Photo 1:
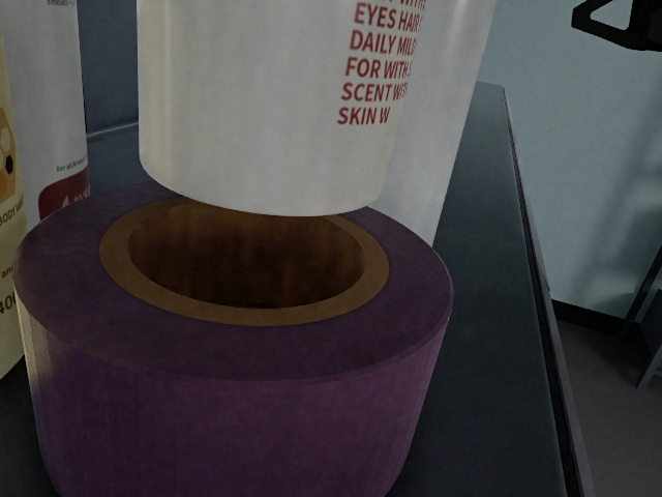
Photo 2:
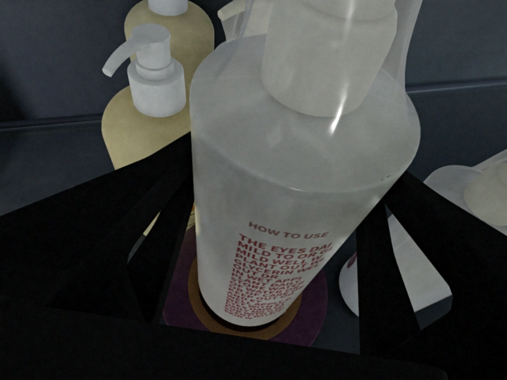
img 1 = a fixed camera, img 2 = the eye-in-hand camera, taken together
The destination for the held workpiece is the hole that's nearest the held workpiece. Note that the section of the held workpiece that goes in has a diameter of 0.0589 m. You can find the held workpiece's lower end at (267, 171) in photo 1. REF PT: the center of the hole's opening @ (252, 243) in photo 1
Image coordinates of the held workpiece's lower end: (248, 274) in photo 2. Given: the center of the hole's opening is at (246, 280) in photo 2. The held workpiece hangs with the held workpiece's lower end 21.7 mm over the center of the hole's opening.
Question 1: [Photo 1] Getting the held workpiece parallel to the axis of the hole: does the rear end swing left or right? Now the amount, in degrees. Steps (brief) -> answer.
Bottom at (267, 171)
30 mm back along its center line: (280, 41)
If it were straight, that would be at (279, 41)
The difference has a component of 1.3 px right
At about 4.57 px/mm, that's 1.3 / 4.57 = 0.3 mm
Its rear end leans asin(0.3 / 30) = 1° that way, so its bottom points left
Answer: Left, 1 degree
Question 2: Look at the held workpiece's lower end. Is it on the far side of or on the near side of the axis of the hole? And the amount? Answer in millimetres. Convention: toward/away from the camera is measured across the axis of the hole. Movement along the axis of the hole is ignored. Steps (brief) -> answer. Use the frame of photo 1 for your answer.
Photo 1: bottom at (267, 171), hole at (252, 243)
Photo 2: bottom at (248, 274), hole at (246, 280)
Let g be the gap along the axis, d the offset away from photo 1's camera, and s the offset to the right in photo 1
s ≈ 2.1 mm
In photo 1 it looks 18.2 mm out along the axis: 0.9 g + 0.44 d = 18.2
In photo 2 it looks 3.9 mm out along the axis: 0.34 g + 0.77 d - 0.54 s = 3.9
Solving: g = 21.7 mm, d = -3.1 mm
Answer: Near side, 3.1 mm
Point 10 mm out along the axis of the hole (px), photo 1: (255, 209)
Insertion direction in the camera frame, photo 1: [-0.15, 0.89, 0.43]
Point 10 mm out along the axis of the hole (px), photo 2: (247, 275)
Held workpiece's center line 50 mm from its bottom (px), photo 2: (260, 237)
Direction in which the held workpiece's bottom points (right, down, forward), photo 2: [-0.13, 0.56, 0.82]
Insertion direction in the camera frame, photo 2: [-0.12, 0.57, 0.81]
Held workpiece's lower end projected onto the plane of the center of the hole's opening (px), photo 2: (244, 285)
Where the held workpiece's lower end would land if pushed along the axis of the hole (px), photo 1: (259, 249)
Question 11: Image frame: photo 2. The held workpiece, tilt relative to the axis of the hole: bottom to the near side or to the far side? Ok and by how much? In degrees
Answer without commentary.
0 degrees
